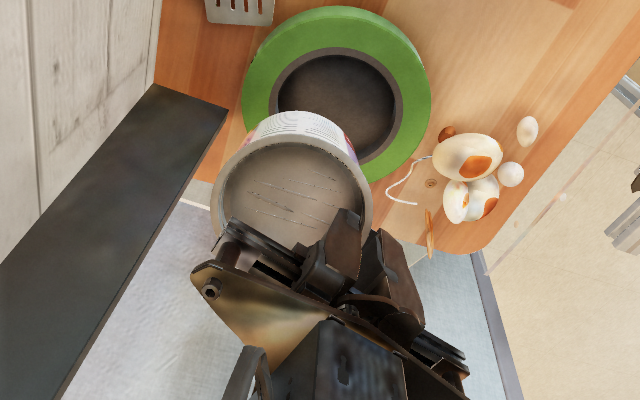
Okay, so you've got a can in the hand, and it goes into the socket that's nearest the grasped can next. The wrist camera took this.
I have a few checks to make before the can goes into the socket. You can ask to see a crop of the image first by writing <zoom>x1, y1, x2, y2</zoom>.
<zoom>120, 0, 480, 360</zoom>
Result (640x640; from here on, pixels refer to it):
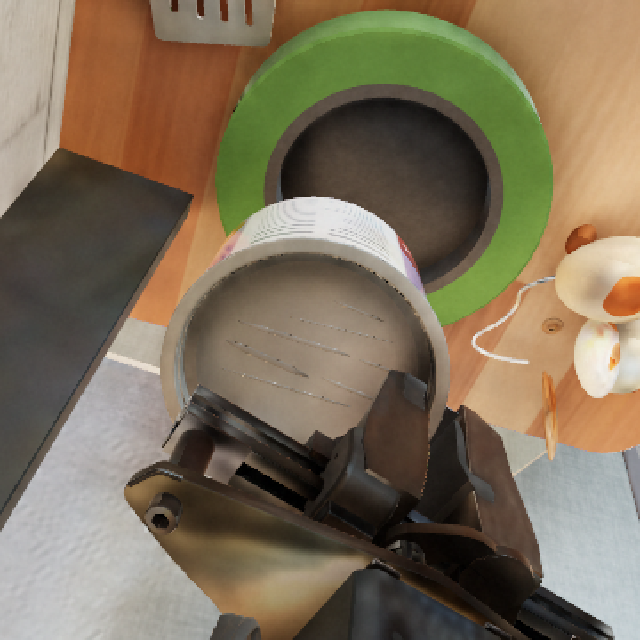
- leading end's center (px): (314, 305)
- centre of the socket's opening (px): (382, 203)
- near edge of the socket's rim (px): (395, 97)
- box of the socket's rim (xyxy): [276, 97, 489, 292]
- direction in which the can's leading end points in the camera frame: [-0.01, -0.37, 0.93]
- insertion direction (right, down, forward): [0.04, -0.62, 0.79]
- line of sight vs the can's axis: 18°
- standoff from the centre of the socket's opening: 33.7 mm
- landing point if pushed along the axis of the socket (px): (323, 246)

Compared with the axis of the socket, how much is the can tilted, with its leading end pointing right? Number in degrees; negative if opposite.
-2

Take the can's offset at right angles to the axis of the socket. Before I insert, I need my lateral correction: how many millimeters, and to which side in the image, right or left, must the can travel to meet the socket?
17.2 mm, right

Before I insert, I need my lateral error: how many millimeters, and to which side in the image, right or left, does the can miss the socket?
17.2 mm, left

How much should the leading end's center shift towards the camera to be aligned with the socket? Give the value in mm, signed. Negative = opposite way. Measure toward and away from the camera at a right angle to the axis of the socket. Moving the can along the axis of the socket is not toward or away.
17.3

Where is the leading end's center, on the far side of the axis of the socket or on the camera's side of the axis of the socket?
far side

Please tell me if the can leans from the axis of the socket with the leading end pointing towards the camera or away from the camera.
away

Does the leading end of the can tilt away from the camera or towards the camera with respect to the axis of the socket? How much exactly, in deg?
17° away
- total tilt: 17°
